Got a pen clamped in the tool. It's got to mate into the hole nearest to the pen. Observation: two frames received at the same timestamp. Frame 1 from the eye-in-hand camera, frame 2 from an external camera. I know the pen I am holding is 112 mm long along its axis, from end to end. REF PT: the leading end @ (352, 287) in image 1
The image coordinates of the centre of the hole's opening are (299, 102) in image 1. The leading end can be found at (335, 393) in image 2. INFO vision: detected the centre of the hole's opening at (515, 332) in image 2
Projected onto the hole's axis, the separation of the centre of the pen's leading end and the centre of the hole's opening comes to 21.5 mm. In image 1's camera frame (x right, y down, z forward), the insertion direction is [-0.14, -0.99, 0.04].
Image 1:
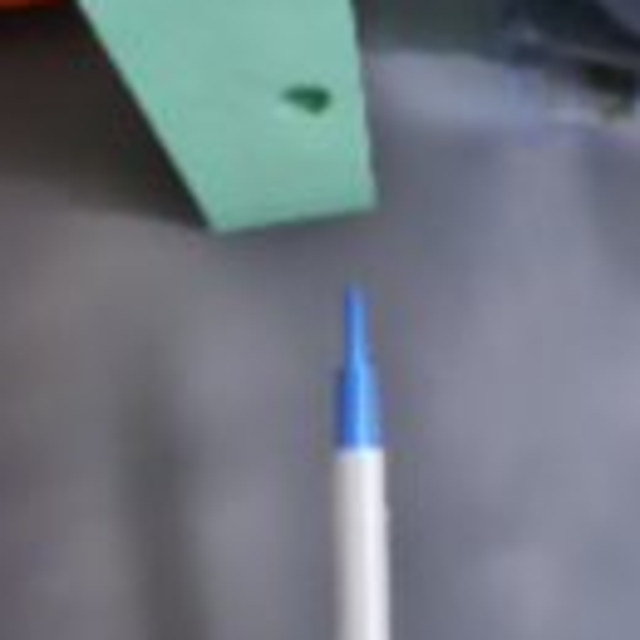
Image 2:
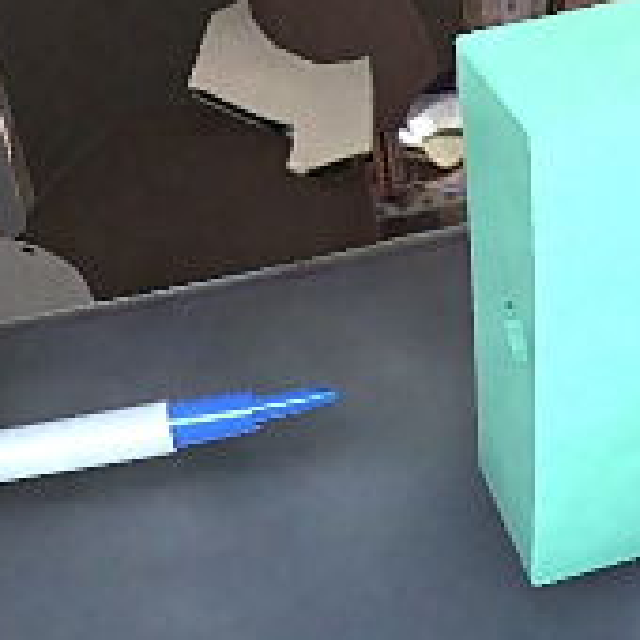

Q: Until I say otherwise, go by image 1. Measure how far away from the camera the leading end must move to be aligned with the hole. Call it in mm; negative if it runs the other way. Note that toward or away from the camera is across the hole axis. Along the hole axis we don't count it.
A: 0
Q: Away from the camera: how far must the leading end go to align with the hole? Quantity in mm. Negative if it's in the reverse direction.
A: 0
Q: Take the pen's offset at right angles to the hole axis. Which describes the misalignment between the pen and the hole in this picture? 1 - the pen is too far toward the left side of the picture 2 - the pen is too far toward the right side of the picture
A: 2
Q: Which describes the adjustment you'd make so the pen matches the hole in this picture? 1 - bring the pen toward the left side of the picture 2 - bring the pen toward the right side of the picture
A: 1
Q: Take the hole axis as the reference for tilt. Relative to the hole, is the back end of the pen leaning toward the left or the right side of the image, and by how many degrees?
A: Toward the left side, 6 degrees
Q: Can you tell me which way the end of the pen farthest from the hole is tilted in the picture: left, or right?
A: Left
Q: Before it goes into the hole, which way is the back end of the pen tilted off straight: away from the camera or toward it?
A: The back end is tilted 4° away from the camera.
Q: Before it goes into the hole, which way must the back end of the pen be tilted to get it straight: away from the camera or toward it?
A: The back end must be tilted 4° toward the camera.
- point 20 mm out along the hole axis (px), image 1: (323, 278)
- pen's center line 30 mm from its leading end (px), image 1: (360, 558)
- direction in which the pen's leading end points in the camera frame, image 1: [-0.03, -1.00, -0.04]
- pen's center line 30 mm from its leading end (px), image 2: (66, 444)
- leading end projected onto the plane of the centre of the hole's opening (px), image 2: (524, 348)
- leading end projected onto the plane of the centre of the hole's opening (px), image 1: (326, 98)
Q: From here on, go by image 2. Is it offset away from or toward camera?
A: Toward
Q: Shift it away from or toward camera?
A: Away
